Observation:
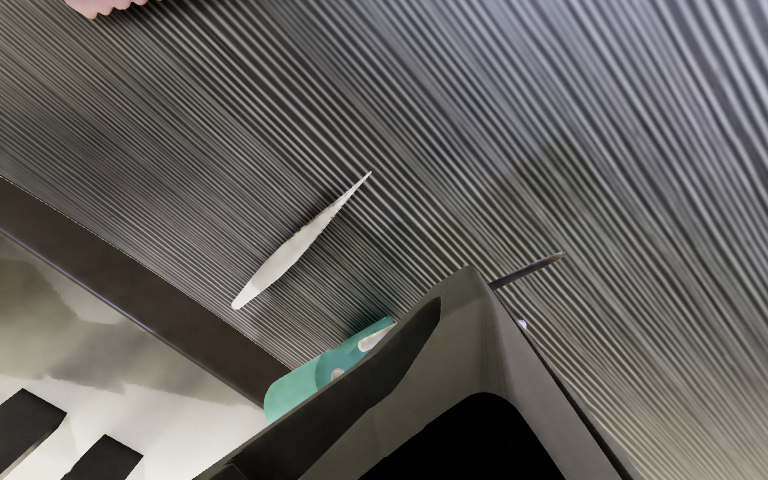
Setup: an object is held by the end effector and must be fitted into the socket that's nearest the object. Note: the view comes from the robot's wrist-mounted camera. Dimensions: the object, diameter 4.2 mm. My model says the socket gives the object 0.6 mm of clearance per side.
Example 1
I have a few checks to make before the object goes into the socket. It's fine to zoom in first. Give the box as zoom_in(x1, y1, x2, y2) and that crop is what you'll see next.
zoom_in(300, 290, 400, 390)
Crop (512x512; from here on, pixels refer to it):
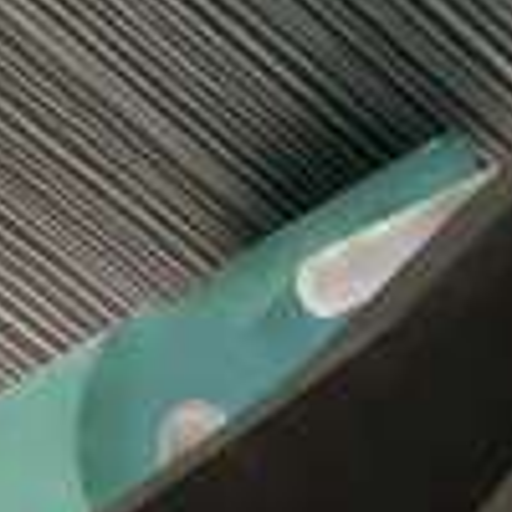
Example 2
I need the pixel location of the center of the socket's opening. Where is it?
(200,450)
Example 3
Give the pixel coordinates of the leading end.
(318,286)
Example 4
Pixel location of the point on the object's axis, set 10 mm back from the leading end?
(400,248)
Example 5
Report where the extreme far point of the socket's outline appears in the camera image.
(227,435)
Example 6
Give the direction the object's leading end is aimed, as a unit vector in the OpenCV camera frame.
[-0.58, 0.48, 0.65]
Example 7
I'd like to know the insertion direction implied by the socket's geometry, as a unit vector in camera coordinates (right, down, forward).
[-0.68, 0.53, 0.50]
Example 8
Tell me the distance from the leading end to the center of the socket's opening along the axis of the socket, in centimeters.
1.02
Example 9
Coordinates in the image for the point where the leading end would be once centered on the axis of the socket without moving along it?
(294,403)
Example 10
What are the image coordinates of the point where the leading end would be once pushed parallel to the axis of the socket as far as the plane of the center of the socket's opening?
(228,335)
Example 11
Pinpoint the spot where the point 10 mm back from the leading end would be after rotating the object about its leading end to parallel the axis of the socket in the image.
(416,232)
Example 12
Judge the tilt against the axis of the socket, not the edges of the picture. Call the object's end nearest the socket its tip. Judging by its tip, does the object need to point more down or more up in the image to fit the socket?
down
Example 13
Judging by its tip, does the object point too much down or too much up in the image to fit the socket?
up
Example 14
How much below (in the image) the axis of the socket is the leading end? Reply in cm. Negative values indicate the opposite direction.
-0.60
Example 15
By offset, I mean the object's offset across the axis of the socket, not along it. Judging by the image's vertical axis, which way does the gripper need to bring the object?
Down
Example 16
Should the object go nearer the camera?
Yes
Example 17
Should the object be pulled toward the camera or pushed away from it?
pulled
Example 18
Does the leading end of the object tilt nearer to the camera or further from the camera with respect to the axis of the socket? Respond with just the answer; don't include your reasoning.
further
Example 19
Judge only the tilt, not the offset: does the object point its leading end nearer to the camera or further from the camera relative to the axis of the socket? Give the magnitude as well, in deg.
11 degrees further
